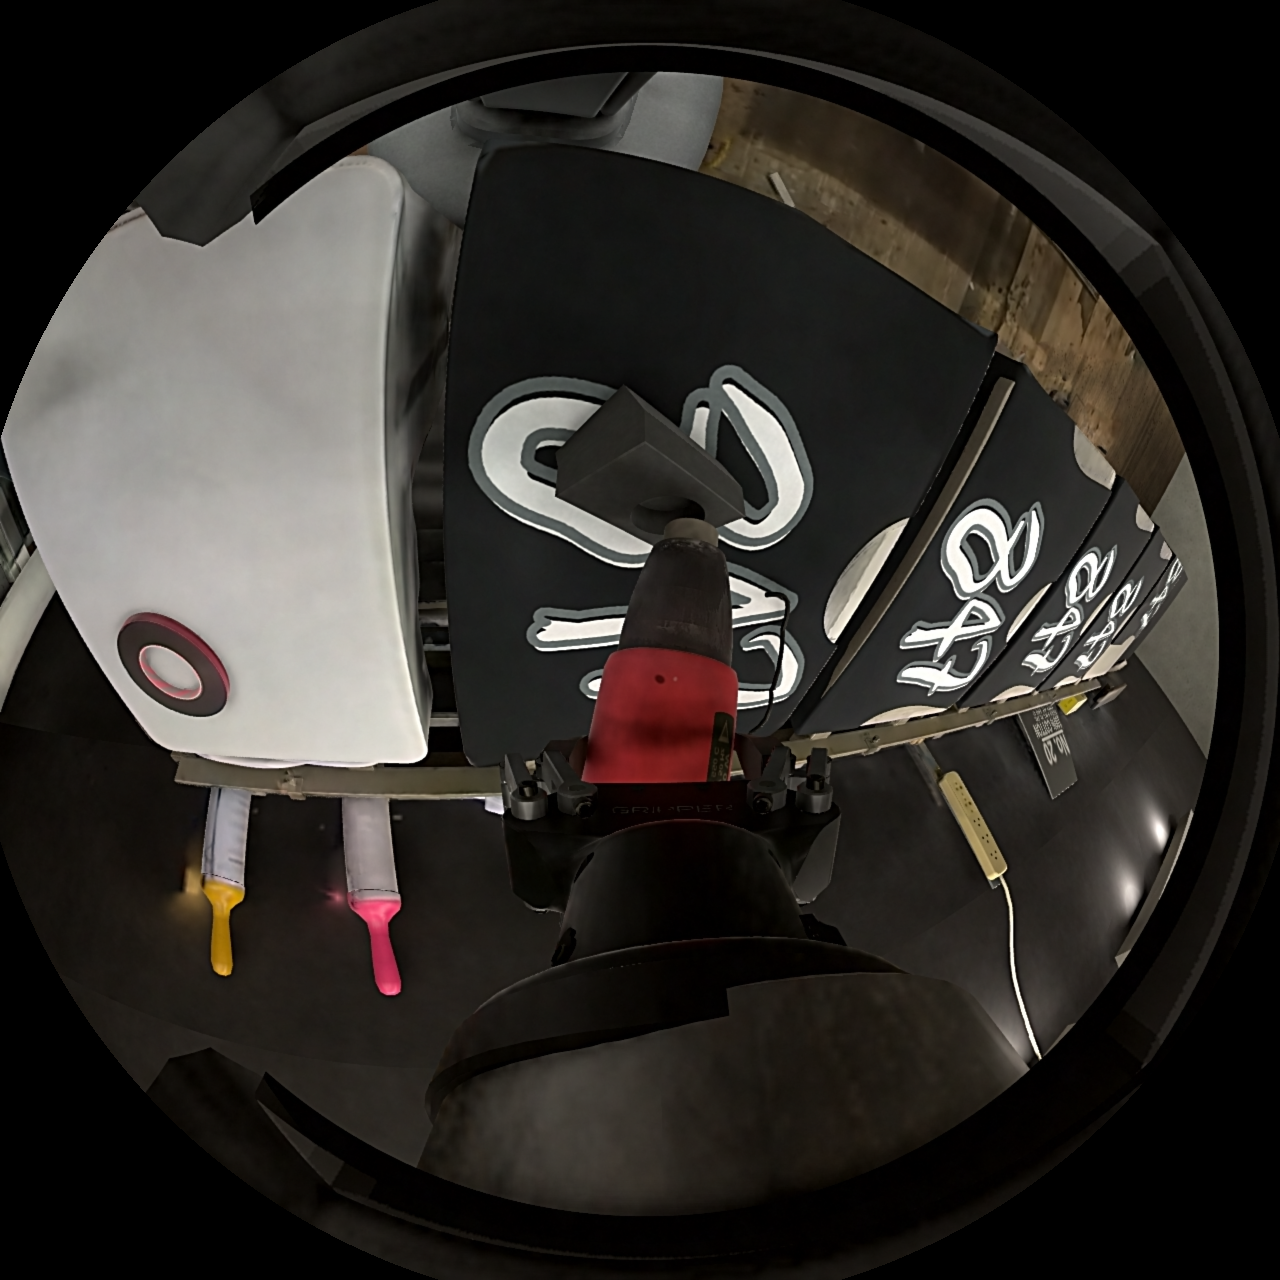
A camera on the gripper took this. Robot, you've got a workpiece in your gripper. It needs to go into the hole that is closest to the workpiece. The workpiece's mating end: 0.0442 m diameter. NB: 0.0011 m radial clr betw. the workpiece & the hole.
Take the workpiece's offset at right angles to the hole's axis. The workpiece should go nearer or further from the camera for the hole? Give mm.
Further, 9.1 mm.

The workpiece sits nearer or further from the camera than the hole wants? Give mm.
Nearer, 9.1 mm.

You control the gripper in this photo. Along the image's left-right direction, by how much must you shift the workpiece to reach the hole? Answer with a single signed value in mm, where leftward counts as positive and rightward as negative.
+14.0 mm

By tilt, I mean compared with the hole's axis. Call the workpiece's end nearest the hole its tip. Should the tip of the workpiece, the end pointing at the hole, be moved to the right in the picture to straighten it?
No

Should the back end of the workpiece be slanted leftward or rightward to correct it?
It should be slanted rightward.

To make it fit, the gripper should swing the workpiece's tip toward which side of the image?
Left
